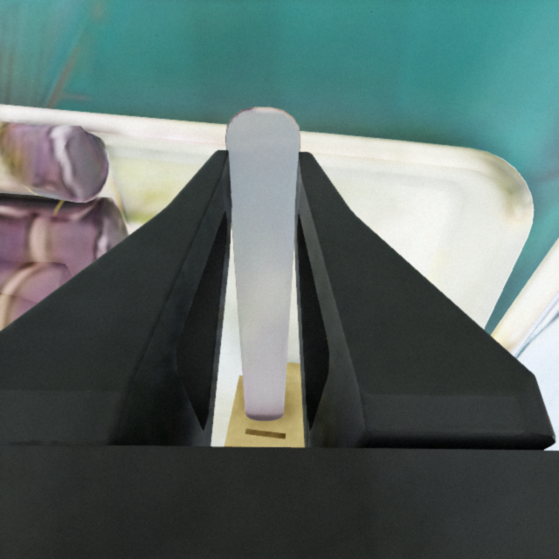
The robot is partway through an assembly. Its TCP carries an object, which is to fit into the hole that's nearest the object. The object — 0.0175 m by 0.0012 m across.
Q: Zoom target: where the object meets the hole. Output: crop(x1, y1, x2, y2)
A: crop(220, 330, 350, 460)
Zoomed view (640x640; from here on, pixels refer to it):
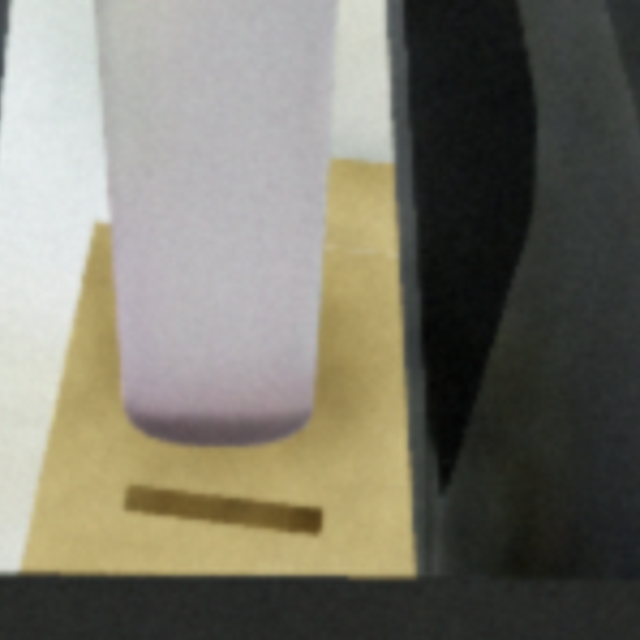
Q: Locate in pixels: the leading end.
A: (218, 442)
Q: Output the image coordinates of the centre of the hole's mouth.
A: (223, 509)
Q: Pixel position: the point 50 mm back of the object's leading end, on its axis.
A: (217, 144)
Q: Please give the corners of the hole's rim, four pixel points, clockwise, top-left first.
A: (127, 484), (323, 509), (320, 536), (122, 510)
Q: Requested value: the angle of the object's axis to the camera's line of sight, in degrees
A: 26°
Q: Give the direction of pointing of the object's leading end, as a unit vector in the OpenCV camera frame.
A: [-0.02, 0.69, 0.72]
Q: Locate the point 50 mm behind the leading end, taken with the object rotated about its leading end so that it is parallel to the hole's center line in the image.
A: (159, 220)
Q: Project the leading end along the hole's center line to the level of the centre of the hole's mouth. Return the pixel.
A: (220, 448)
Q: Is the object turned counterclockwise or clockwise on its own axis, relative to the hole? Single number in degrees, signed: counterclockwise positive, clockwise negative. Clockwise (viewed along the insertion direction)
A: +8
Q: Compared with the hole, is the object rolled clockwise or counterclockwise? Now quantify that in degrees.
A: counterclockwise, 8°
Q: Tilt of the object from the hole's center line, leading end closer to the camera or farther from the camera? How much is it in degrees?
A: closer, 6°
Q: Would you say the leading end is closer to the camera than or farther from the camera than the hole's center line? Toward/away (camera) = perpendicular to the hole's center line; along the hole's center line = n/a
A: farther
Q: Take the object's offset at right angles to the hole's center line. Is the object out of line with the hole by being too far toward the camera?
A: No
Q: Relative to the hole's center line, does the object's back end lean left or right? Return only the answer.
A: right
